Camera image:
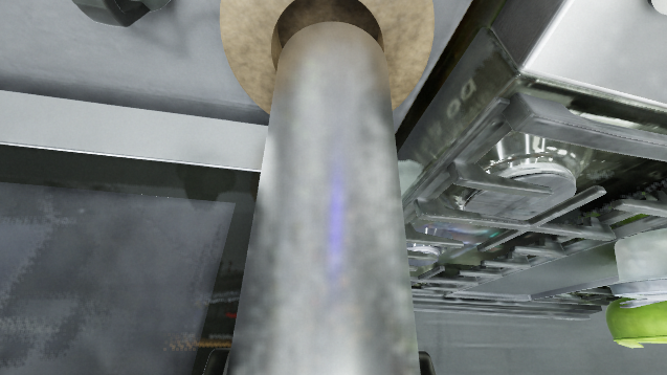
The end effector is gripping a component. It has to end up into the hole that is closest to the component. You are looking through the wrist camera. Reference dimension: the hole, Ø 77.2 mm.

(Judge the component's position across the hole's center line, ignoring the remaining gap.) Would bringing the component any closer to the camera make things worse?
No
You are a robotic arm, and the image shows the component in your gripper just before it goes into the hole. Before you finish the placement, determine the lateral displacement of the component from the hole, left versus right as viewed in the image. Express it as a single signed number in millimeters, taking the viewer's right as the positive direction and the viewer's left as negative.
+4 mm
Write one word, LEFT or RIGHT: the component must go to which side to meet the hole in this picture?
LEFT
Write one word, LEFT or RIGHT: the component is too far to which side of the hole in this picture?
RIGHT
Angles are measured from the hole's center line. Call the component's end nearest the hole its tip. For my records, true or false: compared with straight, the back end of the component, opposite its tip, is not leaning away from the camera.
False
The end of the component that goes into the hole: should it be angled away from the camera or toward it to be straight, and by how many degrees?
Away from the camera, 9°
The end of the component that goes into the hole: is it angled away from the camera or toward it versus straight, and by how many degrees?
Toward the camera, 9°
